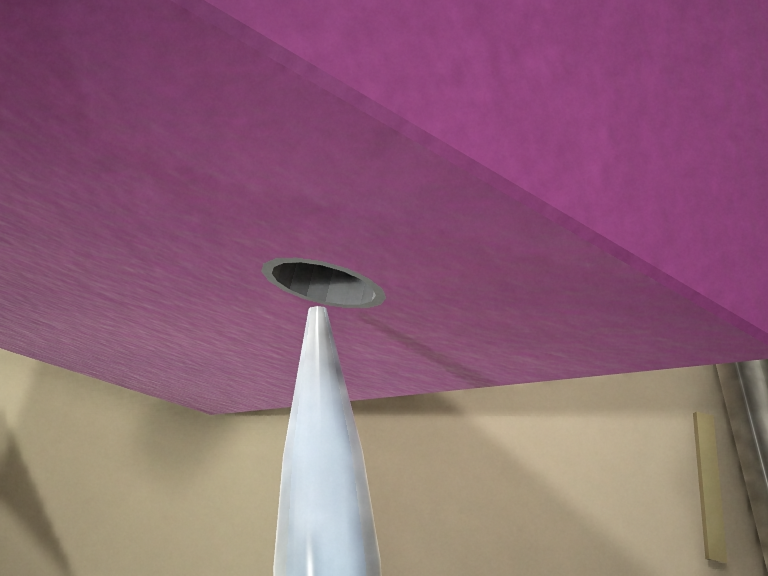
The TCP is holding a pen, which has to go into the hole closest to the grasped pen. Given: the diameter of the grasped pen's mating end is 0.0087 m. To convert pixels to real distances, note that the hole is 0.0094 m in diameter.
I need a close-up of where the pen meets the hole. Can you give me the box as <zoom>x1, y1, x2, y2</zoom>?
<zoom>110, 216, 470, 576</zoom>
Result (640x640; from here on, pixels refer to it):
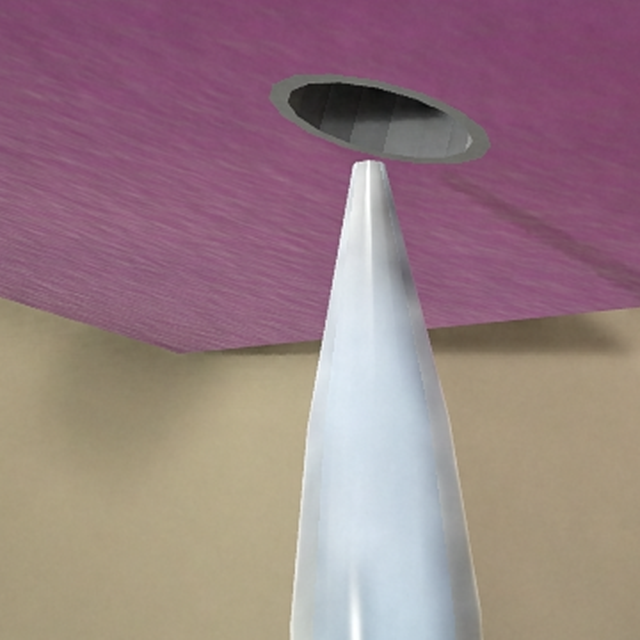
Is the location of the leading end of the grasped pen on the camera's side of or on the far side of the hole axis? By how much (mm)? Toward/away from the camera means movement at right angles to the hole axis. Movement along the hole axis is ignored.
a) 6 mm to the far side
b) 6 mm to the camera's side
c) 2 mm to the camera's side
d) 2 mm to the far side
d
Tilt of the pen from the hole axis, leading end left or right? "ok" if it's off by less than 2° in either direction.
left
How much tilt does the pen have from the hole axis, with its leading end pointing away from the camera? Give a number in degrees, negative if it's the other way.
0
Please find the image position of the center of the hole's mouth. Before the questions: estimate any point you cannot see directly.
x=379, y=122
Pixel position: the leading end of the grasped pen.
x=368, y=165
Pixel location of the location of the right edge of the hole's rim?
x=471, y=145
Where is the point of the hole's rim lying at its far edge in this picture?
x=372, y=150
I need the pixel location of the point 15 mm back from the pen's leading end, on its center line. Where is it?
x=380, y=464
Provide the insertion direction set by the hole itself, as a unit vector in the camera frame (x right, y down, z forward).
[0.21, -0.92, 0.34]
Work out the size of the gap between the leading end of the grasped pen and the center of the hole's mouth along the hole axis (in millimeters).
2 mm
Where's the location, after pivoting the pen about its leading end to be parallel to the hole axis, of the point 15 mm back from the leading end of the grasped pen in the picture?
x=294, y=456
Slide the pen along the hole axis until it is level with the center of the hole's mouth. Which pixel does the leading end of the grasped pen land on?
x=376, y=134
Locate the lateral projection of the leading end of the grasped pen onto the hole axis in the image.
x=371, y=153
